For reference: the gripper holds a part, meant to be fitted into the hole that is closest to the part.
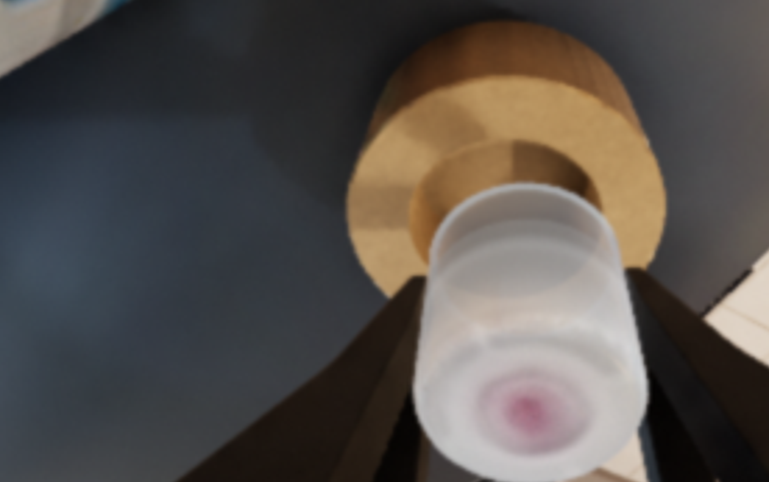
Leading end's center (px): (524, 265)
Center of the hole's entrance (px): (505, 224)
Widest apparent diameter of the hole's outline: 194 px
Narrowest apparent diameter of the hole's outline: 158 px
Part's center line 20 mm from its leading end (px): (527, 339)
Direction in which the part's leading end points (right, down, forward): [0.02, -0.44, 0.90]
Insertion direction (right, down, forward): [0.00, -0.50, 0.87]
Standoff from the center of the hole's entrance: 12.8 mm
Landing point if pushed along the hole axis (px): (521, 225)
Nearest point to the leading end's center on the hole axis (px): (506, 264)
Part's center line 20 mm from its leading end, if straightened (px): (529, 345)
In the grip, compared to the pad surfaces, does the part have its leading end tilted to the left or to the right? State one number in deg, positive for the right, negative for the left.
1
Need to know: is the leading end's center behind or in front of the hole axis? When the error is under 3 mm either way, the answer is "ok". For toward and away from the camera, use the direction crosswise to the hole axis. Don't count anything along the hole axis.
ok
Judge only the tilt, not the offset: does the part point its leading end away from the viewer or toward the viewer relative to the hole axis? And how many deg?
Away, 4°
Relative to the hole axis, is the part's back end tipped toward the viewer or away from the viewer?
Toward
